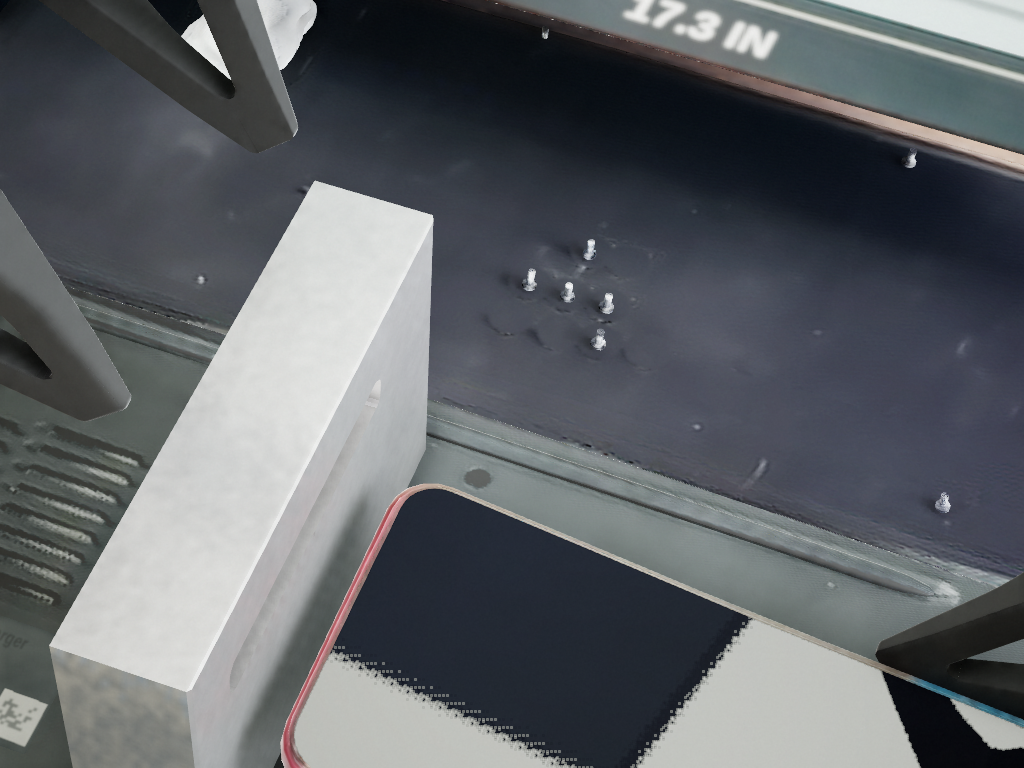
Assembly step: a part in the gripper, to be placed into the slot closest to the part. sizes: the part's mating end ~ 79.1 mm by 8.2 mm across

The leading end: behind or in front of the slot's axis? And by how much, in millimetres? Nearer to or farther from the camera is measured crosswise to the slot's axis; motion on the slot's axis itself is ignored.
behind, 10.6 mm
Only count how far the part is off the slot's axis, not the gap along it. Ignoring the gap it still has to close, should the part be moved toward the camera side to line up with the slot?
Yes
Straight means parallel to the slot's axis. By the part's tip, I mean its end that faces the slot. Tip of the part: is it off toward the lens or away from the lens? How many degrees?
Toward the lens, 7°
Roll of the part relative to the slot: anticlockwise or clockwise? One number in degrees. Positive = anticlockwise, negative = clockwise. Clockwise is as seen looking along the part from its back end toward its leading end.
0
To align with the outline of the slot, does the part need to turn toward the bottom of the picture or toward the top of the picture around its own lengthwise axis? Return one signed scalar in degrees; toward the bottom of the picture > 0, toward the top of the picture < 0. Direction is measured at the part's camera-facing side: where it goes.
0
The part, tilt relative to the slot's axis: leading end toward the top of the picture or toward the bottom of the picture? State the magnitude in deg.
up, 4 degrees
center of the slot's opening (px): [308, 528]
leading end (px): [337, 614]
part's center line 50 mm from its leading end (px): [560, 703]
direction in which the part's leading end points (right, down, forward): [-0.93, -0.36, 0.07]
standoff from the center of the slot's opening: 8.9 mm
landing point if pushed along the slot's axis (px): [297, 601]
